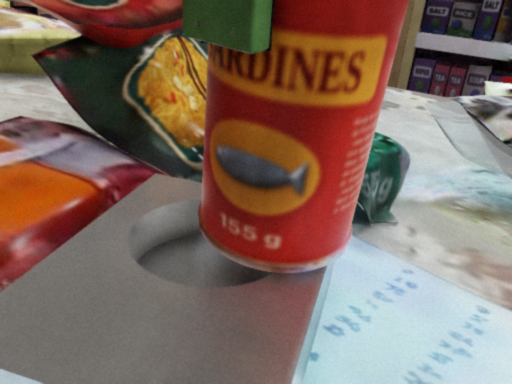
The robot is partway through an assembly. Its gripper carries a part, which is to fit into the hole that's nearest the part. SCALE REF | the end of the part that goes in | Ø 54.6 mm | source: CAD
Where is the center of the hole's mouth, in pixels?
[211, 236]
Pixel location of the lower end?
[274, 220]
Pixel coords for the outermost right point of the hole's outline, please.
[292, 242]
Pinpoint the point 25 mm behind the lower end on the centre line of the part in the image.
[284, 160]
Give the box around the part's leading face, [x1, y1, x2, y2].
[197, 180, 350, 274]
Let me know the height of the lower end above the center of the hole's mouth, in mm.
3.5
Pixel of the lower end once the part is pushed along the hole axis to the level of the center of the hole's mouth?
[273, 229]
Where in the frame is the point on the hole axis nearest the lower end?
[211, 227]
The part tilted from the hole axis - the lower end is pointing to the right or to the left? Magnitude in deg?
2° left
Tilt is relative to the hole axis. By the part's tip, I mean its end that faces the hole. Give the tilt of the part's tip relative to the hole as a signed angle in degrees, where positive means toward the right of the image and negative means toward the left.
-2°
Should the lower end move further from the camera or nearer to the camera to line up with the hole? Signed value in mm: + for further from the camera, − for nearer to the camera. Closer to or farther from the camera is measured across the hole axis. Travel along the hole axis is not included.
-8.2
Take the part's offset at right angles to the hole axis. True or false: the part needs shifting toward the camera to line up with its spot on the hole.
True
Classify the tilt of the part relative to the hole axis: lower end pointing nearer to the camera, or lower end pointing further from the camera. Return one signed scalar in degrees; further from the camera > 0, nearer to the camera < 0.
7
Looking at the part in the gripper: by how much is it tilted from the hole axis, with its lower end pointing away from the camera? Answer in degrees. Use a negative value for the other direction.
7
